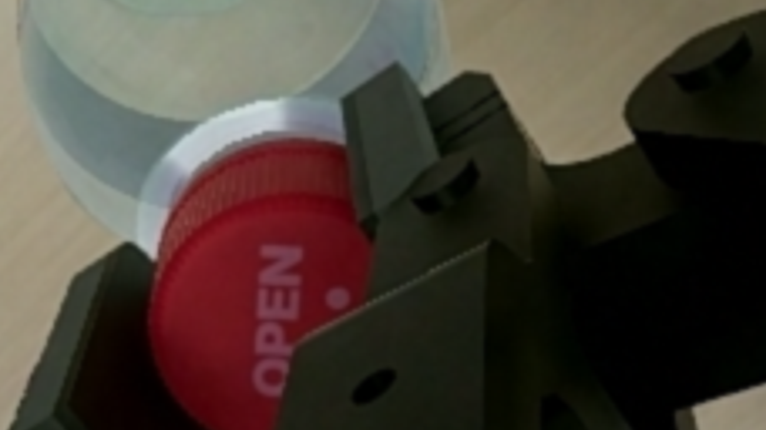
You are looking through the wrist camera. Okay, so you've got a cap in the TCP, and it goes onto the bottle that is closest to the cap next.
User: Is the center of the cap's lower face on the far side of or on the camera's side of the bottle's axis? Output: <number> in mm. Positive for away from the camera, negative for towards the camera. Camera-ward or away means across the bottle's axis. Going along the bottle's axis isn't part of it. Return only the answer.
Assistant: -1.6
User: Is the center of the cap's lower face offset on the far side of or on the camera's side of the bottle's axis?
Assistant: camera's side
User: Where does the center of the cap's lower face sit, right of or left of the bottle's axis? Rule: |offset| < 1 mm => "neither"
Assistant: neither
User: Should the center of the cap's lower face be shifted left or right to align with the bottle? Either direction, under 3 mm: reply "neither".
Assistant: neither
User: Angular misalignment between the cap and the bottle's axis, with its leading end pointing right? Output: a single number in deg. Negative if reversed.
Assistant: 6
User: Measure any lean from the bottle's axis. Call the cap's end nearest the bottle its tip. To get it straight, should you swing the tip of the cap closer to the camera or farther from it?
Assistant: closer
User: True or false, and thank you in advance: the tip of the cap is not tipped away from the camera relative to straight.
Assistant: False
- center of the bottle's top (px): [280, 226]
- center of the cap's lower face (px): [296, 269]
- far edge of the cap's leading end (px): [323, 386]
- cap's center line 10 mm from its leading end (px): [296, 312]
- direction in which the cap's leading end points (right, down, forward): [0.02, -0.46, 0.89]
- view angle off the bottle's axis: 36°
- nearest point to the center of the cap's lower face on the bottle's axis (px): [295, 281]
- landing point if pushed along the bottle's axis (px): [281, 214]
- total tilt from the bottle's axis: 15°
